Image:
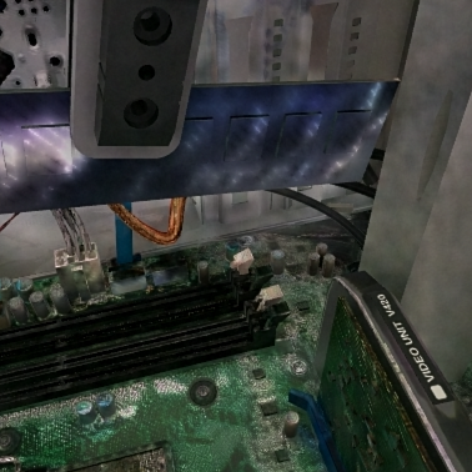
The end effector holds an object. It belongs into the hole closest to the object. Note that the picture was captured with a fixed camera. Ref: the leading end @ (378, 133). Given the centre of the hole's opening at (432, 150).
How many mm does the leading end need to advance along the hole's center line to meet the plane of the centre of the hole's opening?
5.0 mm
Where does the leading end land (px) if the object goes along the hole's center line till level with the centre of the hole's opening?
(395, 129)
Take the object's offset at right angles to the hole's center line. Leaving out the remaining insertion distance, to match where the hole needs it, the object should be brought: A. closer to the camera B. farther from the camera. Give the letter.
A
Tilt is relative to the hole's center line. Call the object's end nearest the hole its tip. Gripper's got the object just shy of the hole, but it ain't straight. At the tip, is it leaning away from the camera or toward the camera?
Away
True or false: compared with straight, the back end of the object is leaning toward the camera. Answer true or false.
true
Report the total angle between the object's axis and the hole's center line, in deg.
10
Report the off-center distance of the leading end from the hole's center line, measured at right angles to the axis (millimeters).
16.8
